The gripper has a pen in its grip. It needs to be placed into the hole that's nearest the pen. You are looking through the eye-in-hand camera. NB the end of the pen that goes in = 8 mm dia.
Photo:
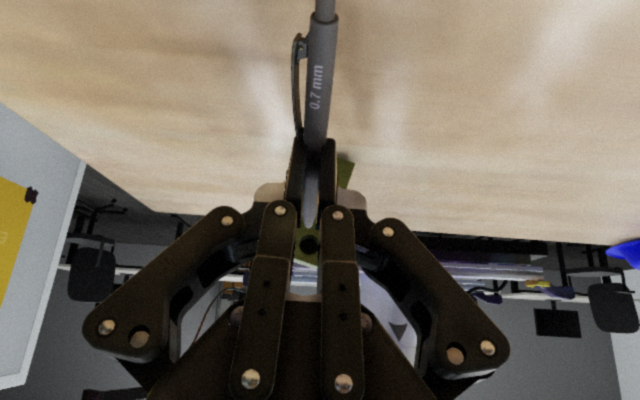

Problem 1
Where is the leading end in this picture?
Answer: (308, 225)
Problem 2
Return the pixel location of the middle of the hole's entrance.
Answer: (309, 244)
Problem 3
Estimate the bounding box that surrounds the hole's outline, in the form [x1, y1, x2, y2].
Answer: [299, 234, 319, 254]
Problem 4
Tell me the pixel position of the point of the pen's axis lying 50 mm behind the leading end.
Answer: (311, 173)
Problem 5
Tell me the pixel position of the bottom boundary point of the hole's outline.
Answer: (309, 254)
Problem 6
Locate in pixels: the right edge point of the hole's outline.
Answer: (319, 244)
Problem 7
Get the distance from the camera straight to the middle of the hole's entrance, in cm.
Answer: 24.2 cm
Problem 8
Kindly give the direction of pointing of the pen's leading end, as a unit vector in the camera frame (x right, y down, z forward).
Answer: [-0.05, 0.57, 0.82]
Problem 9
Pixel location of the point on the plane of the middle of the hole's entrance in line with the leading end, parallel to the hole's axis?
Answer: (307, 233)
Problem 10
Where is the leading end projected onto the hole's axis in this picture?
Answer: (310, 238)
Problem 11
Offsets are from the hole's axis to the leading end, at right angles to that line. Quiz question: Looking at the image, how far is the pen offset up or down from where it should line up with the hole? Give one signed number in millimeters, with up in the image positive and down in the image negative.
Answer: +7.6 mm
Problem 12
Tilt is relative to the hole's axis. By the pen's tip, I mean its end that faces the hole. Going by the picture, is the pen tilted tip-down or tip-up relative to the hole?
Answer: tip-down
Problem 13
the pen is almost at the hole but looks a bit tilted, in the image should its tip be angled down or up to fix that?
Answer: its tip should be angled up.
